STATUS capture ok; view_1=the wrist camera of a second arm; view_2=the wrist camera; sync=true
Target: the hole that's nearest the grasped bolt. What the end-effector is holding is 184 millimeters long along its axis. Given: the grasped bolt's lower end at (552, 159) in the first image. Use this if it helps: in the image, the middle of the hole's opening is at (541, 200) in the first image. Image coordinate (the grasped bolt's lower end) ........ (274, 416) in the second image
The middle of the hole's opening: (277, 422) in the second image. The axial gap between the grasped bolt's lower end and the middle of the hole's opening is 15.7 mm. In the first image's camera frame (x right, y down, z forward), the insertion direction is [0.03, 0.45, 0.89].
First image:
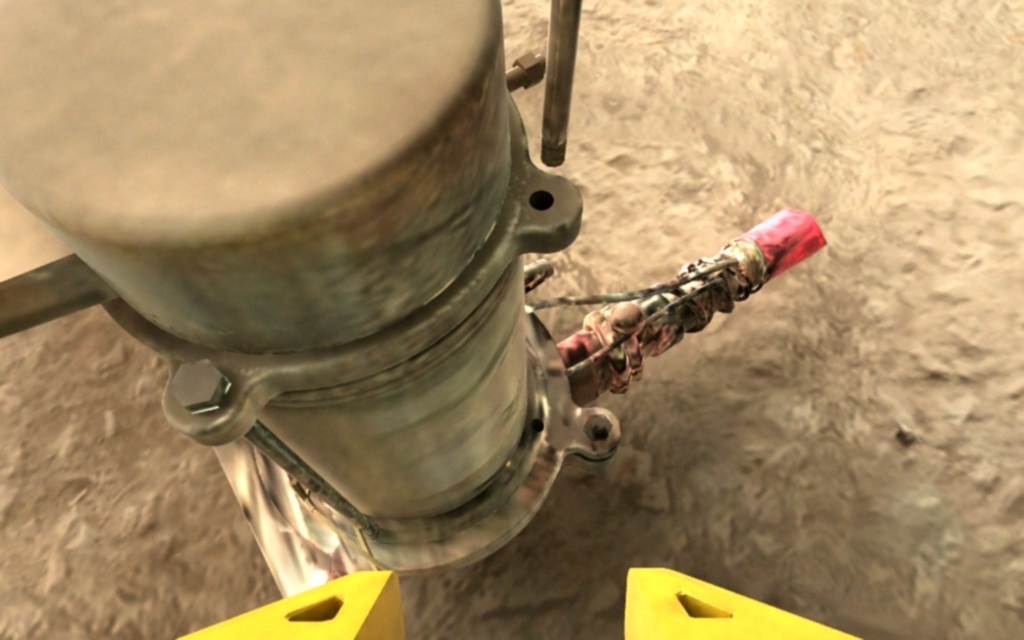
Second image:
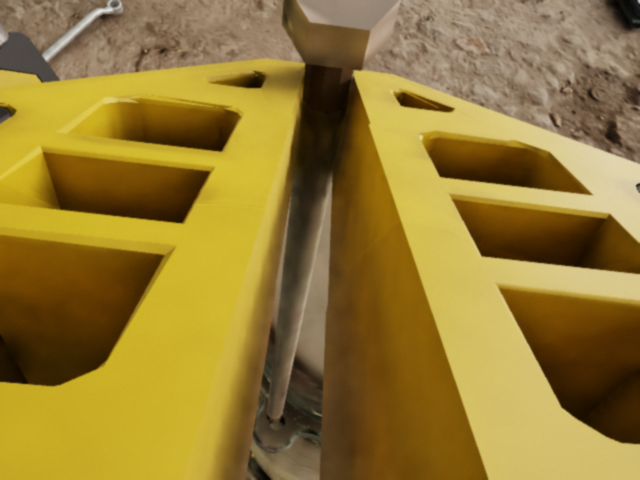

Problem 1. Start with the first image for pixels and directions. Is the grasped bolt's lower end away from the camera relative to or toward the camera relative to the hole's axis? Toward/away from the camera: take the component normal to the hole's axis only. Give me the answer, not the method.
Toward

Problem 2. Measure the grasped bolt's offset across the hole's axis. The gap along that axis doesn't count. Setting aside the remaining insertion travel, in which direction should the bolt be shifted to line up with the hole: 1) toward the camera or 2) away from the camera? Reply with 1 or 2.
2

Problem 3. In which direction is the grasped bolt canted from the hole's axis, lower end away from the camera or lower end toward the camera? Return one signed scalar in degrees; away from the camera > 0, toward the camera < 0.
-2

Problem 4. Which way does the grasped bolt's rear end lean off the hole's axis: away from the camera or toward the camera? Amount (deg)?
Away, 2°

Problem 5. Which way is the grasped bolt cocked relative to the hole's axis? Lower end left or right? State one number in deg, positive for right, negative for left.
-2

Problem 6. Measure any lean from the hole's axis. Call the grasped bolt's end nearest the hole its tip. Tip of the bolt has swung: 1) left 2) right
1
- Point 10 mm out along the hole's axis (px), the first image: (541, 173)
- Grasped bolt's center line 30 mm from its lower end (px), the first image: (562, 45)
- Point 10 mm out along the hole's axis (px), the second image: (278, 415)
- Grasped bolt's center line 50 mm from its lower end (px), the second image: (280, 379)
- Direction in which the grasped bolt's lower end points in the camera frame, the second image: [-0.10, 0.47, 0.88]
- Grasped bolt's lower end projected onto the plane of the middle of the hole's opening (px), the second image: (272, 426)
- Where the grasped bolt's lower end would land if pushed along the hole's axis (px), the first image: (550, 202)
